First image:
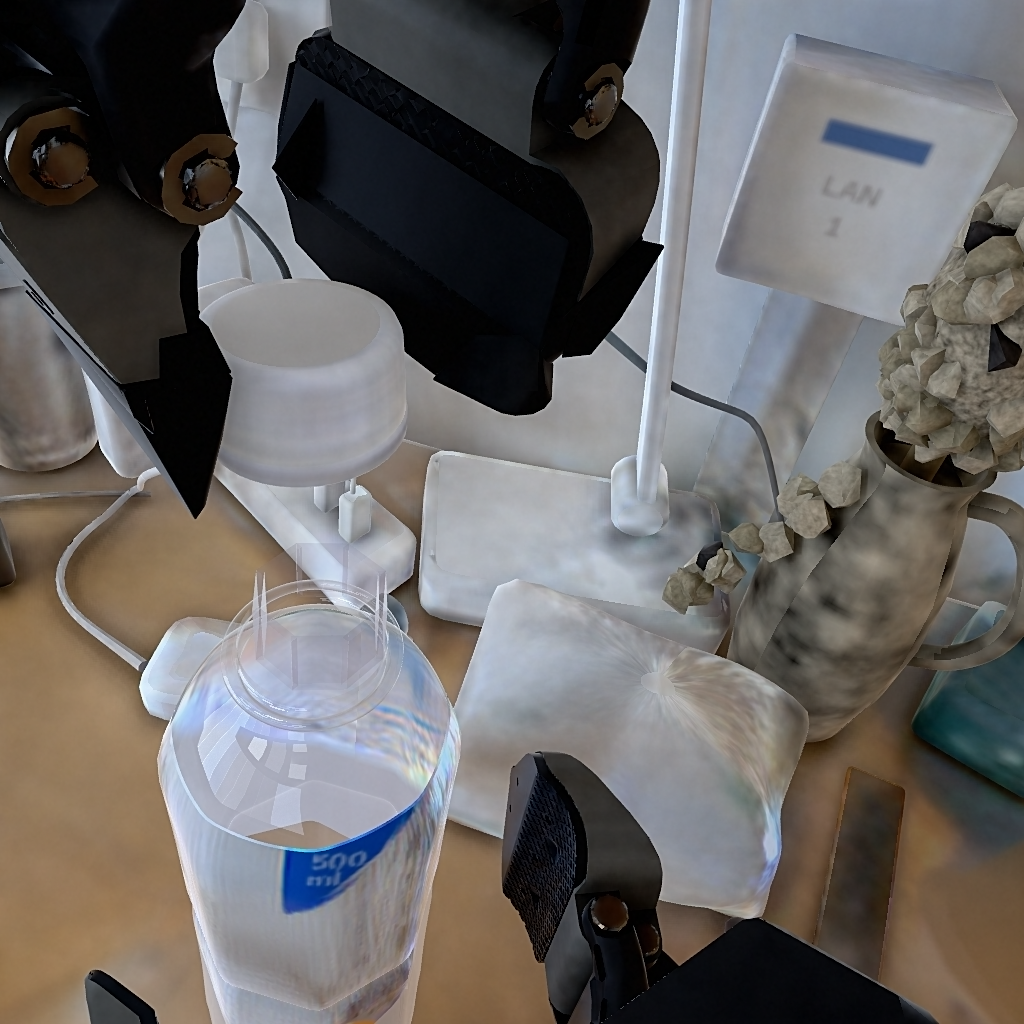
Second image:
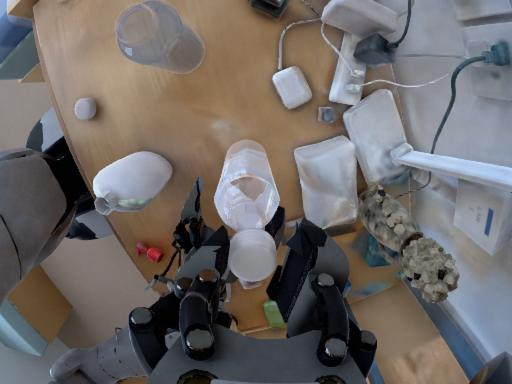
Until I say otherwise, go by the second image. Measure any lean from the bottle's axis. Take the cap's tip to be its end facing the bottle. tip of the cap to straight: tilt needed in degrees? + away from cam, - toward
-5.1°
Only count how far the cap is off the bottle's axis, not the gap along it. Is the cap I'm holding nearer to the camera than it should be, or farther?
It's nearer than it should be.
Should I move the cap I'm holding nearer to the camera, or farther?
I should move it farther.
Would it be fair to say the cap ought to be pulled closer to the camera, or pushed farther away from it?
pushed
